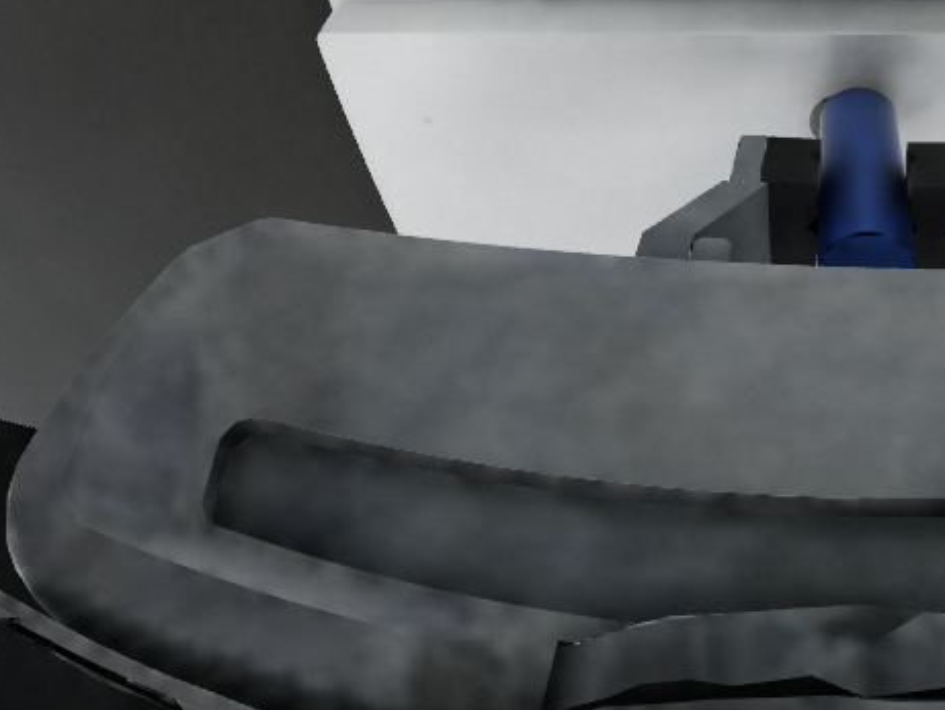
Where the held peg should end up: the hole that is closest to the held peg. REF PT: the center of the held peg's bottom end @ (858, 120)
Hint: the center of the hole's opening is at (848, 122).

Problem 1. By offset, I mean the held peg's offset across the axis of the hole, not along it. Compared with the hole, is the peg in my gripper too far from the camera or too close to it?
It's too close to the camera.
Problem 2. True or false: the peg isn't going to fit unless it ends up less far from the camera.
False
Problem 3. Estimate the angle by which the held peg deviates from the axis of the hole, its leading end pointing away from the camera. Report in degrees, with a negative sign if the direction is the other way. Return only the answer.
13
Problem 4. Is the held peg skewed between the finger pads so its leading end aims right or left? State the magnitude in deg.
Left, 2°
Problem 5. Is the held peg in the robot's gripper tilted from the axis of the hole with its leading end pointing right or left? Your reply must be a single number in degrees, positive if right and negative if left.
1
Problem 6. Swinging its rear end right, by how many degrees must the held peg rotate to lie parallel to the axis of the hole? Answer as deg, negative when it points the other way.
1
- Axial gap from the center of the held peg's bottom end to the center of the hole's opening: 4 mm
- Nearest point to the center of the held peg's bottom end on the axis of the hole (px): (849, 134)
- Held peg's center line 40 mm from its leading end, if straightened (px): (869, 272)
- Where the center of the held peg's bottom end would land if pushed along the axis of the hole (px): (857, 107)
